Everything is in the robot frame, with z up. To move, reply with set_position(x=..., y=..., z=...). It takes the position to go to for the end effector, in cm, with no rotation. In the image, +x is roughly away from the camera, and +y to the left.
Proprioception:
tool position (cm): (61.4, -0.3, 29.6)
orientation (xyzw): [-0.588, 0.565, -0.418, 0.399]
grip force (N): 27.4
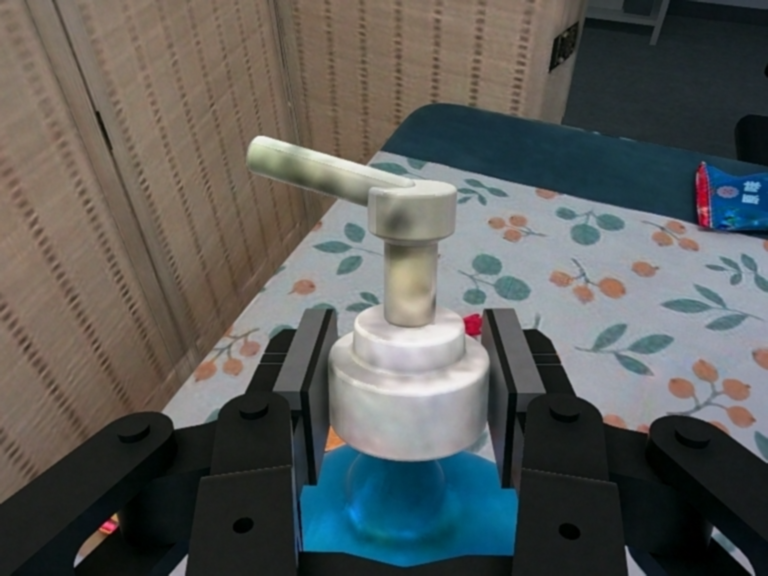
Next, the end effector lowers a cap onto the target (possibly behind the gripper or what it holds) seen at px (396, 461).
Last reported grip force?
27.4 N

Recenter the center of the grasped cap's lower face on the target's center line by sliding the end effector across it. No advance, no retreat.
set_position(x=62.5, y=-0.1, z=29.6)
